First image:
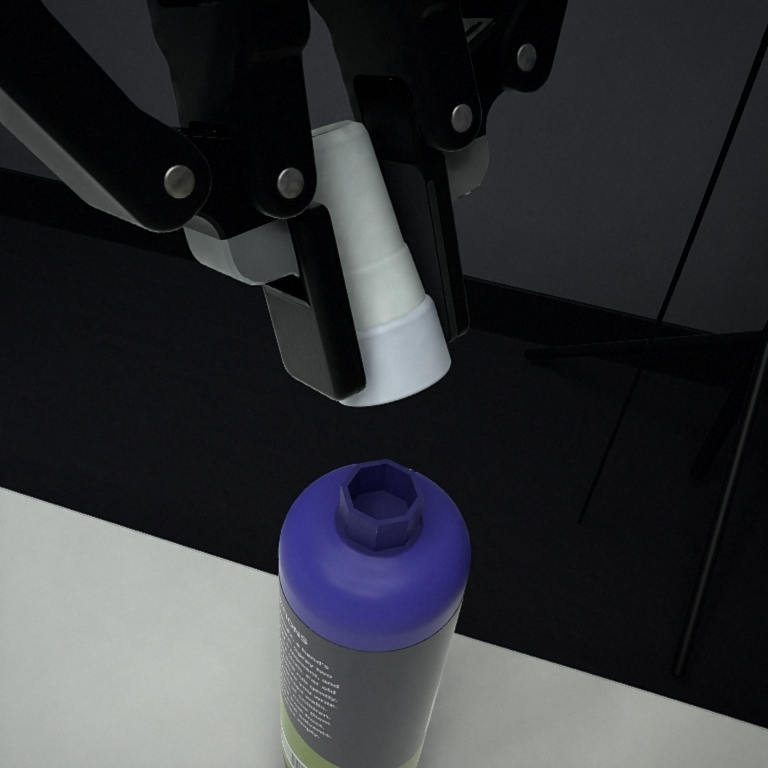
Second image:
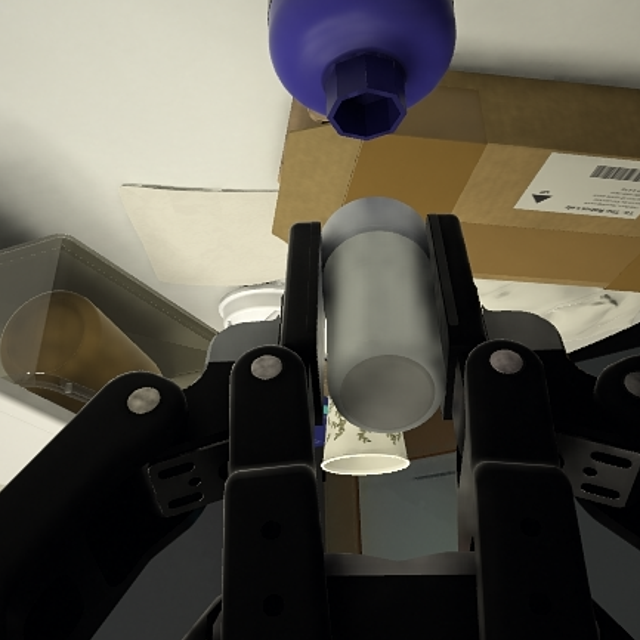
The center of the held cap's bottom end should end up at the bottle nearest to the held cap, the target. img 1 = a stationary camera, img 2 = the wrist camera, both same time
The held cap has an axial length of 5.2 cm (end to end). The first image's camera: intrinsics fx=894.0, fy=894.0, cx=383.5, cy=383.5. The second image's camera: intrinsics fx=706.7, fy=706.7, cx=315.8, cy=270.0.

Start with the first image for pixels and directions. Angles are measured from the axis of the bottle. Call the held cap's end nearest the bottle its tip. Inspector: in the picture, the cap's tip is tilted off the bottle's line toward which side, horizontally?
Right

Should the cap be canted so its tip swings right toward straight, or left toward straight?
Left

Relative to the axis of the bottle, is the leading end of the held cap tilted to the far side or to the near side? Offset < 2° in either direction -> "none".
near side

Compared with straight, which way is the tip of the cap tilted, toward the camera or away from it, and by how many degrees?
Toward the camera, 25°

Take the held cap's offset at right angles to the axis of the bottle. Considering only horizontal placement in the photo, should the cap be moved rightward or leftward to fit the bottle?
It should be moved rightward.

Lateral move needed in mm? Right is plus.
1 mm

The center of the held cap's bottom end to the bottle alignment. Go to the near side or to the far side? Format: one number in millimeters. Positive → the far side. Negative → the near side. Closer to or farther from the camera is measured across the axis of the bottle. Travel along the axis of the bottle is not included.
0
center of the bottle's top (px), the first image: (382, 491)
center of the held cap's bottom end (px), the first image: (393, 379)
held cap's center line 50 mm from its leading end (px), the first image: (316, 140)
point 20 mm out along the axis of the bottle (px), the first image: (389, 437)
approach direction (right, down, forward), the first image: [-0.08, 0.69, 0.72]
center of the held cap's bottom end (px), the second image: (374, 247)
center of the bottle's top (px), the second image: (366, 116)
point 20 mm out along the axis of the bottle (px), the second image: (371, 182)
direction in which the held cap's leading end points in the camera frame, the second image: [0.03, -0.48, 0.88]
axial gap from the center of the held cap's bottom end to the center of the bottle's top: 38 mm
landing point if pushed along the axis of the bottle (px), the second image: (365, 114)
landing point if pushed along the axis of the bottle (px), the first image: (379, 489)

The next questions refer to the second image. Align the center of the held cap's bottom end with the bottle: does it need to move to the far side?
yes
